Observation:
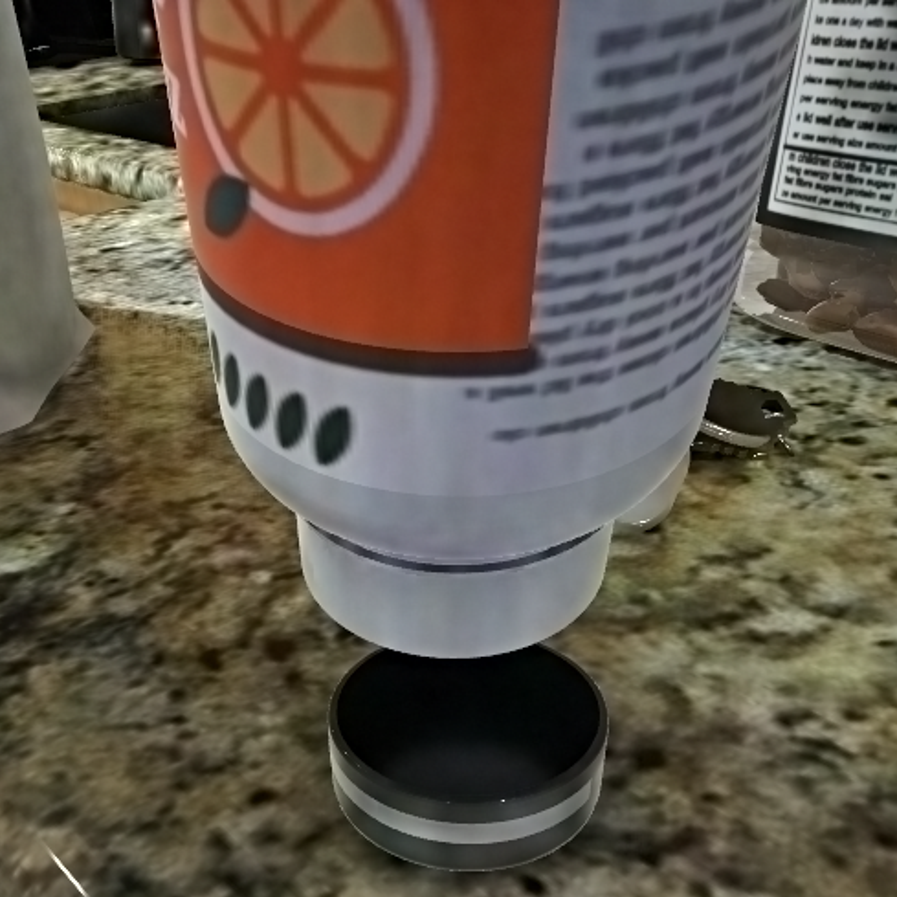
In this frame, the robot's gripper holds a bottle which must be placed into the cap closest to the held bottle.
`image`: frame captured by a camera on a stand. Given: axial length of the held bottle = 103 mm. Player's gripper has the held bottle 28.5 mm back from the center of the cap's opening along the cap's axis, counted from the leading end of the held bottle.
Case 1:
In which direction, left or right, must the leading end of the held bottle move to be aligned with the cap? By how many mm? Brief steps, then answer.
Bottom at [451, 549], cap at [466, 706]
Gap along the axis ≈ 28.5 mm
Pushed straight in, it lands at [449, 728]
Its miss has a component of 16.5 px left
Scale that way ≈ 7.13 px/mm
Offset = 16.5 / 7.13 = 2.3 mm
Answer: Right, 2.3 mm
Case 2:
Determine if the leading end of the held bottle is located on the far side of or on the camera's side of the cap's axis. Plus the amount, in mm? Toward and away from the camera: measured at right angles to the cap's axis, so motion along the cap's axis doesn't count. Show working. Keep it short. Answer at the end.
Bottom at [451, 549], cap at [466, 706]
Gap along the axis ≈ 28.5 mm
Pushed straight in, it lands at [449, 728]
Its miss has a component of 22.3 px towards the camera
Scale that way ≈ 4.48 px/mm
Offset = 22.3 / 4.48 = 5.0 mm
Answer: Camera's side, 5.0 mm
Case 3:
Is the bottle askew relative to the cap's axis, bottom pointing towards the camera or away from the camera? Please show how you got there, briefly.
If it were straight, the bottle would be seen about 60° from end-on
It's seen about 50° from end-on
Its top leans 60 - 50 = 10° towards the camera, so its bottom points away from the camera
Answer: Away
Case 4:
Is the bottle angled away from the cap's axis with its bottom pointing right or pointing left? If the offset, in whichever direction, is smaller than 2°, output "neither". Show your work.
Bottom at [451, 549]
50 mm back along its center line: [468, 97]
If it were straight, that would be at [457, 71]
The difference has a component of 12.1 px right
At about 11.4 px/mm, that's 12.1 / 11.4 = 1.1 mm
Its top leans asin(1.1 / 50) = 1° that way, so its bottom points left
Answer: neither
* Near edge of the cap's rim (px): [465, 796]
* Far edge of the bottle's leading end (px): [454, 458]
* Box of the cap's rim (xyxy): [336, 632, 599, 795]
